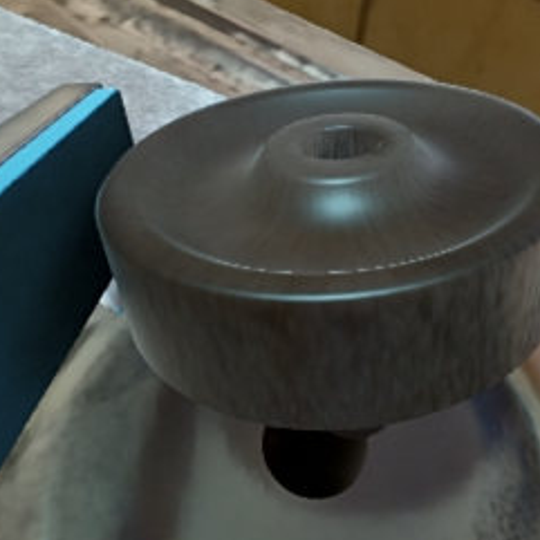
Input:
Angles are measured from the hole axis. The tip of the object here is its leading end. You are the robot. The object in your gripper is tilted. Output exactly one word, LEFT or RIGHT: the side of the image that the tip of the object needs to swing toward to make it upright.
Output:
LEFT

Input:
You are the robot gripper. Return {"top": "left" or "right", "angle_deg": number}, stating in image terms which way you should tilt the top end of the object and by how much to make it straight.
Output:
{"top": "right", "angle_deg": 17.0}

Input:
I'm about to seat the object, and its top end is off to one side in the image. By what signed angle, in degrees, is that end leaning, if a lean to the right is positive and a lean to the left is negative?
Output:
-17.0°

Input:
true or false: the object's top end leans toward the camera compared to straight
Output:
false

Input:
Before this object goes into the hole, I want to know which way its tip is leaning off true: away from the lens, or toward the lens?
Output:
Toward the lens

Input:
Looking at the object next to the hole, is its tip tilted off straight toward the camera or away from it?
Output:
Its tip is tilted off toward the camera.

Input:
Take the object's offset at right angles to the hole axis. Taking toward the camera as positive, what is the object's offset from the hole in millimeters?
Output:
-2 mm

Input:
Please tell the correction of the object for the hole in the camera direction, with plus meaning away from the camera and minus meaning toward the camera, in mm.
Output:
-2 mm

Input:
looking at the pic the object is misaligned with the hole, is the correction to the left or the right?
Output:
to the left

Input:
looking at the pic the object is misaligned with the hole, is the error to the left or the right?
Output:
to the right
